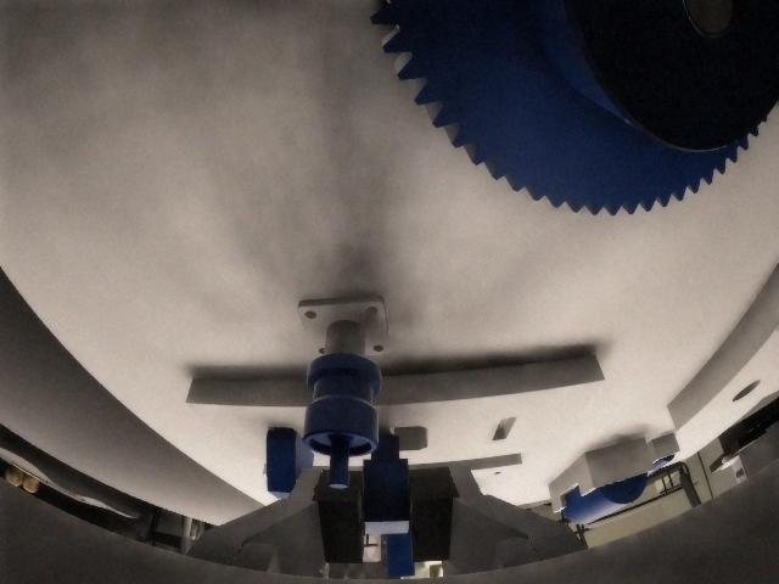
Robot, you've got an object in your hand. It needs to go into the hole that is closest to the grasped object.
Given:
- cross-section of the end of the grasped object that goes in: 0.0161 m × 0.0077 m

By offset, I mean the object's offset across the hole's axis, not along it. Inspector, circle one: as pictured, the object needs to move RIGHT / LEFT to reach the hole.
Right
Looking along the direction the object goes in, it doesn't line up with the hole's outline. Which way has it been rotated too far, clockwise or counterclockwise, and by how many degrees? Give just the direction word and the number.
clockwise 5
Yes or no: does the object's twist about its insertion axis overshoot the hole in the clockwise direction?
Yes
